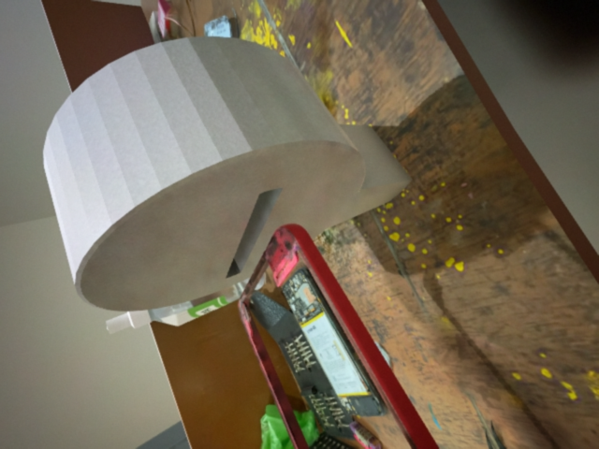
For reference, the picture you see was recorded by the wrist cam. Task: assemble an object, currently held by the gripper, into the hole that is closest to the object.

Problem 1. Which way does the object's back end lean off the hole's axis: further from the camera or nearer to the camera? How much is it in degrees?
nearer, 7°
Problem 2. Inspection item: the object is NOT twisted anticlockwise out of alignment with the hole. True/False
True
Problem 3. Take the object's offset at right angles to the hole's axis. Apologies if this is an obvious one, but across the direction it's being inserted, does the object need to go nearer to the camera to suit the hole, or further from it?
nearer
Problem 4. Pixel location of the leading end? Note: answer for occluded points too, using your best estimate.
(258, 268)
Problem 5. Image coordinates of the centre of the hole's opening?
(247, 243)
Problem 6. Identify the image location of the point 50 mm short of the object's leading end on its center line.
(315, 384)
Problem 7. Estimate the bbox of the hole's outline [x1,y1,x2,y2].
[225, 186, 283, 278]
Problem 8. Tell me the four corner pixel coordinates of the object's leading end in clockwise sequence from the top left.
(277, 222), (291, 219), (246, 298), (236, 302)
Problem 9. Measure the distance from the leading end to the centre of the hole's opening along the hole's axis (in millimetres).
11 mm
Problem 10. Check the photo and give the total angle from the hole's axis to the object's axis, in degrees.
7°
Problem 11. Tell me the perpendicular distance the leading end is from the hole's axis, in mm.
3 mm
